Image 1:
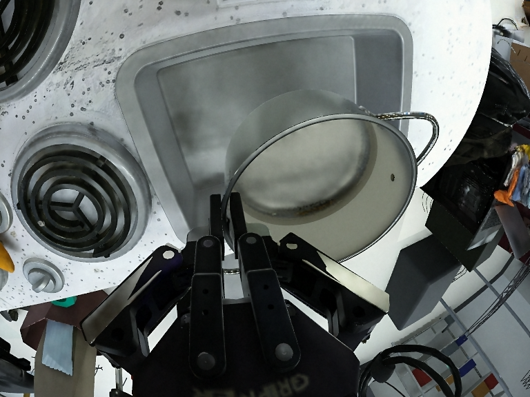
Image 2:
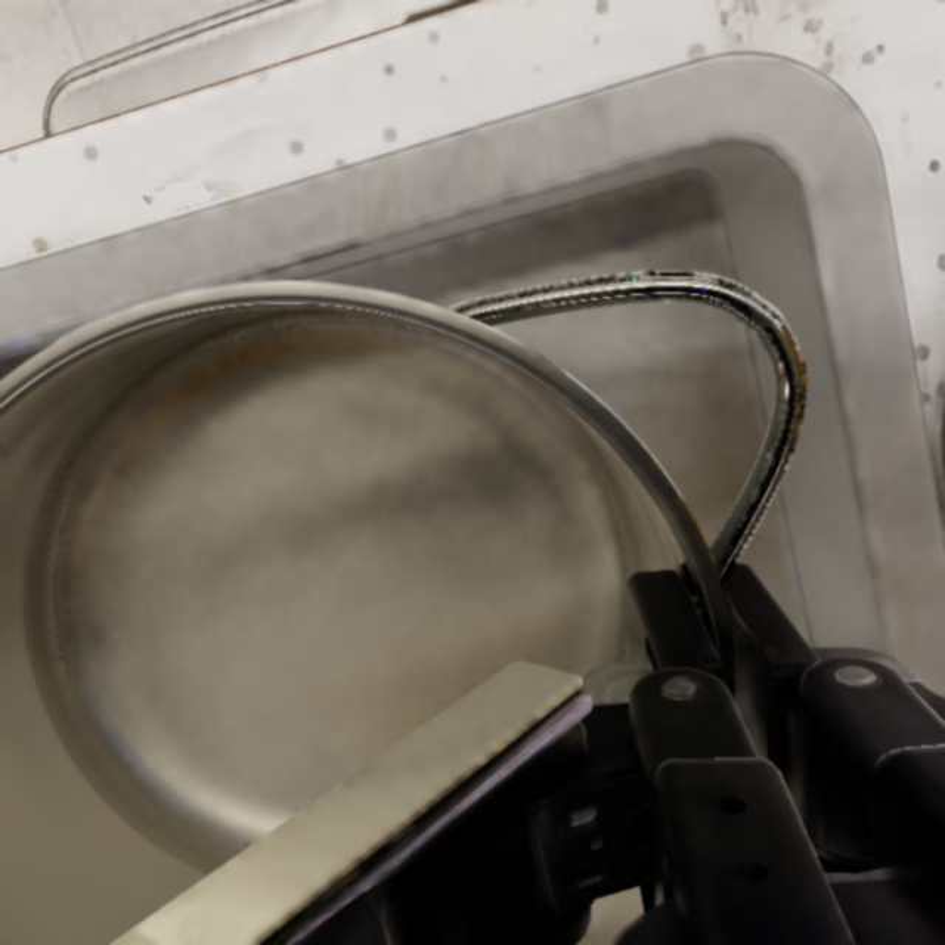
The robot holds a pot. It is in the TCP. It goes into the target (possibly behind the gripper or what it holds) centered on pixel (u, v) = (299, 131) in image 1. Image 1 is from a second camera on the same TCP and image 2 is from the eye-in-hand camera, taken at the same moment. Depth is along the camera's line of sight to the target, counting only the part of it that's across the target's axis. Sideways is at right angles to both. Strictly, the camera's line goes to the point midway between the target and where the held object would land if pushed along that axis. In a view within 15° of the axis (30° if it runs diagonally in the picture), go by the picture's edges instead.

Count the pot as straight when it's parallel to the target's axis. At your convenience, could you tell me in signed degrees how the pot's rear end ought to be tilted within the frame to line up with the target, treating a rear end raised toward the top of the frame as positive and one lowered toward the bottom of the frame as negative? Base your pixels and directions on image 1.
+9°
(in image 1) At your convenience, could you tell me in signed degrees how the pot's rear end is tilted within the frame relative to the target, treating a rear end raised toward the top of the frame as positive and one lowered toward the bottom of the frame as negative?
-9°
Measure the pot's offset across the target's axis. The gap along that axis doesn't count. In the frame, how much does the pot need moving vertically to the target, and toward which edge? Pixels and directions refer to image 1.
15 mm, toward the top edge
